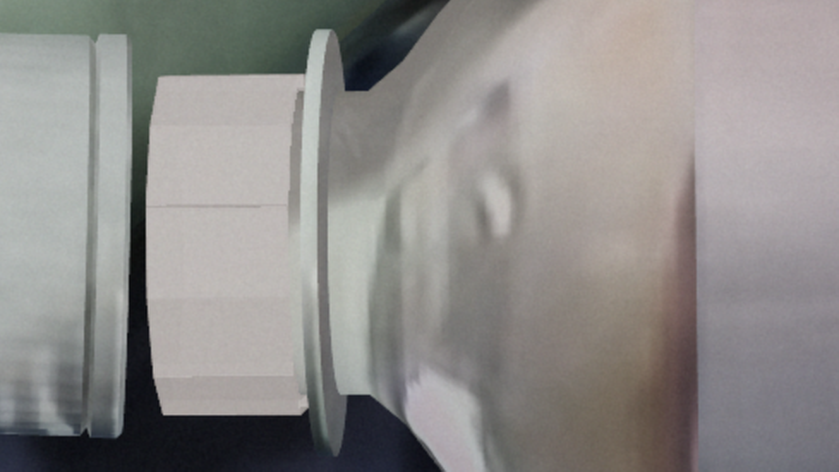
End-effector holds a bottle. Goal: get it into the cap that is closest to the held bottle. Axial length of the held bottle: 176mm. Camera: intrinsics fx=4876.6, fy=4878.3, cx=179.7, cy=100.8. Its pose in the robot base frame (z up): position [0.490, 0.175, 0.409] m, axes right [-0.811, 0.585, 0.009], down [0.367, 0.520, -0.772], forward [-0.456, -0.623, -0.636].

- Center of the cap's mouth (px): [126, 235]
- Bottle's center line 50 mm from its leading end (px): [689, 240]
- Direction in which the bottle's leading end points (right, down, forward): [-0.99, 0.01, 0.11]
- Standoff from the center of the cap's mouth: 3.8 mm
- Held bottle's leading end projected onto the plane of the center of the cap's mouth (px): [126, 243]
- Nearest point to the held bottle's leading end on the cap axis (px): [165, 236]
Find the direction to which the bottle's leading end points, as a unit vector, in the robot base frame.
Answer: [0.76, -0.65, -0.09]
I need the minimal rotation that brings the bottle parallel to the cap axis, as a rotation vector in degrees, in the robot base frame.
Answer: [-4, -5, 5]
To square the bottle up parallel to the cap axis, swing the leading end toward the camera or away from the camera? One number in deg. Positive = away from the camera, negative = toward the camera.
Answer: -8
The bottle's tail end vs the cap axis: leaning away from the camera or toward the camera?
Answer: Toward
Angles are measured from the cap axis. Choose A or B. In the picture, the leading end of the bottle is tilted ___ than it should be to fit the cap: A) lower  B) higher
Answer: A
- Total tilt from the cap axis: 8 degrees
